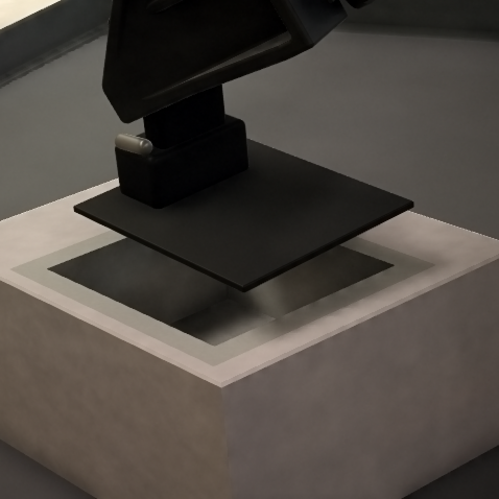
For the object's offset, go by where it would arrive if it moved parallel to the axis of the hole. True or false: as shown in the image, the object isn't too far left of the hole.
True
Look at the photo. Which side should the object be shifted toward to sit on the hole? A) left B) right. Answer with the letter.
A
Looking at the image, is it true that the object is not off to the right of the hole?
No
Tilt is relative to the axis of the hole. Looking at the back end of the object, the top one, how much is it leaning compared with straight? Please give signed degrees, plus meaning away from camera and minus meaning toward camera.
-4°
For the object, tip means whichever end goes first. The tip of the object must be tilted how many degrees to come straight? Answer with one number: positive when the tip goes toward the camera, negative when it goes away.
+4°
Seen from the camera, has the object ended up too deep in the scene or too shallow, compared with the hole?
Too deep
